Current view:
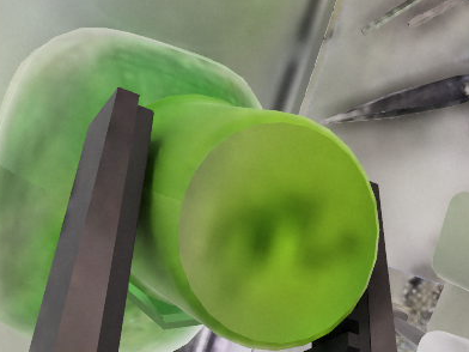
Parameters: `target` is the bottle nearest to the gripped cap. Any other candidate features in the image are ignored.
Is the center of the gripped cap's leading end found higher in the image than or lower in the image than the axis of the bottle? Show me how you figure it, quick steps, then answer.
Leading end at (191, 197), bottle at (188, 257)
Gap along the axis ≈ 21.9 mm
Pushed straight on, it lands at (163, 179)
Its miss has a component of 79.7 px up in the image
Scale that way ≈ 4.79 px/mm
Offset = 79.7 / 4.79 = 16.6 mm
Final answer: higher
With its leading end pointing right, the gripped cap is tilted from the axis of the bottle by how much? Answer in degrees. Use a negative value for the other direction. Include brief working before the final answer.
Leading end at (191, 197)
30 mm back along its center line: (265, 212)
If it were straight, that would be at (248, 232)
The difference has a component of 17.5 px right
At about 6.65 px/mm, that's 17.5 / 6.65 = 2.6 mm
Its rear end leans asin(2.6 / 30) = 5° that way, so its leading end points left
Final answer: -5
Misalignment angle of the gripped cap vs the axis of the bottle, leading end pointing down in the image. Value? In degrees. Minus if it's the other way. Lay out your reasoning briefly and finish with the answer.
Leading end at (191, 197)
30 mm back along its center line: (265, 212)
If it were straight, that would be at (248, 232)
The difference has a component of 18.8 px up in the image
At about 7.07 px/mm, that's 18.8 / 7.07 = 2.7 mm
Its rear end leans asin(2.7 / 30) = 5° that way, so its leading end points down in the image
Final answer: 5
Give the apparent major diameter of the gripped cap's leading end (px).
209 px
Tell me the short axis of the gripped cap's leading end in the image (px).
190 px
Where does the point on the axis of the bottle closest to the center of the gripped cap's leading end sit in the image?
(221, 287)
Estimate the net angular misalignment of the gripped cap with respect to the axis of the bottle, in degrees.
7°
